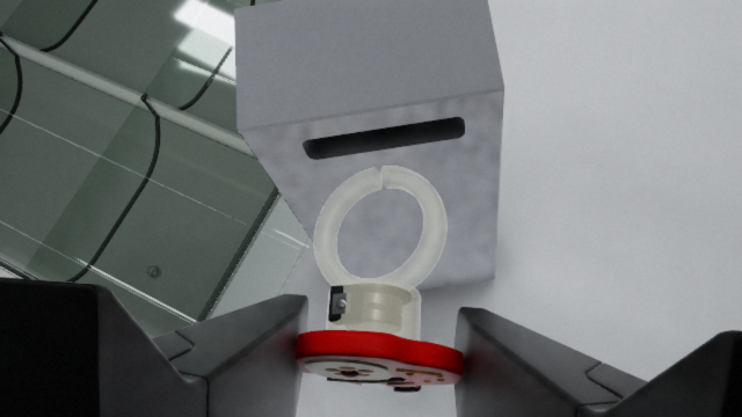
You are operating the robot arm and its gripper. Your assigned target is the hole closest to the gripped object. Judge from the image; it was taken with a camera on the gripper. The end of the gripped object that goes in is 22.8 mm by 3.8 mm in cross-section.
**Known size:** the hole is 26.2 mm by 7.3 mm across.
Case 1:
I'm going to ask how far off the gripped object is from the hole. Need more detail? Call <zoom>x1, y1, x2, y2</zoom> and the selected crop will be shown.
<zoom>210, 27, 600, 417</zoom>
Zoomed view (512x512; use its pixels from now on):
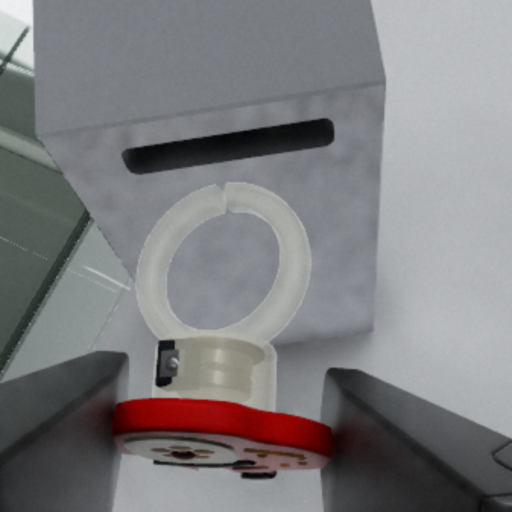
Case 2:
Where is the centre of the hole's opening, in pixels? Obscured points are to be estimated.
(228, 147)
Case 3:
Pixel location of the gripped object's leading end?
(225, 186)
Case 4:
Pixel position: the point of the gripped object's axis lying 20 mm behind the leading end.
(217, 335)
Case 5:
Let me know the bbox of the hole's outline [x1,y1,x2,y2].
[117, 116, 334, 176]
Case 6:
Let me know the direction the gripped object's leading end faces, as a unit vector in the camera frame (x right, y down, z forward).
[0.06, -0.91, 0.40]
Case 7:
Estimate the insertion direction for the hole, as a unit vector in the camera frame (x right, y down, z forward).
[-0.09, -0.92, 0.39]
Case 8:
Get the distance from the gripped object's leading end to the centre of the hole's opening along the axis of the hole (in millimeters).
2.5
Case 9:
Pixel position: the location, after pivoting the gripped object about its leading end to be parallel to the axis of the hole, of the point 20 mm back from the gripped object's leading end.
(242, 336)
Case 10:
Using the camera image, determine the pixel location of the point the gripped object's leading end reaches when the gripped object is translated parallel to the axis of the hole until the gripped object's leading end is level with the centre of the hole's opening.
(223, 169)
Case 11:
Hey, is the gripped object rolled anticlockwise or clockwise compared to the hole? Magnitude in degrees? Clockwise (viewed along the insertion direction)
17° anticlockwise
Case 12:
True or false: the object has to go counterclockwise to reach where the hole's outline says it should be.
False.
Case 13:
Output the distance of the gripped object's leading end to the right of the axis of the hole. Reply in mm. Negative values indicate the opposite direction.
-0.9
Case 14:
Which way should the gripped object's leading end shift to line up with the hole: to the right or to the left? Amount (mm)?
0.9 mm right
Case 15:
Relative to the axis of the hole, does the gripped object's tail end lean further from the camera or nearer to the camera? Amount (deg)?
1° nearer
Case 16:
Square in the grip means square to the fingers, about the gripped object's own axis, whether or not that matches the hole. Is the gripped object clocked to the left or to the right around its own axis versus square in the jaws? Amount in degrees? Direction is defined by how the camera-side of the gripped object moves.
27° left
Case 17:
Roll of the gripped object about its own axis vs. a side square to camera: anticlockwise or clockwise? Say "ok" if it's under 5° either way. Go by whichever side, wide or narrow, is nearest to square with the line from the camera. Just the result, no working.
Anticlockwise
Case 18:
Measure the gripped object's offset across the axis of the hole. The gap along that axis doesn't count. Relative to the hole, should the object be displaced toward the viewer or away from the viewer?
Toward the viewer
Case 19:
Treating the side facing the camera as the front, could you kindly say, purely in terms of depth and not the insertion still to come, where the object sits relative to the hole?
Behind it
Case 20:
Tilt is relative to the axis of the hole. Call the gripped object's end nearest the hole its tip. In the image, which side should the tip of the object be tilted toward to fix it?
Left
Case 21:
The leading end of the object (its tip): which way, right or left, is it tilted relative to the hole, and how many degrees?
Right, 9°
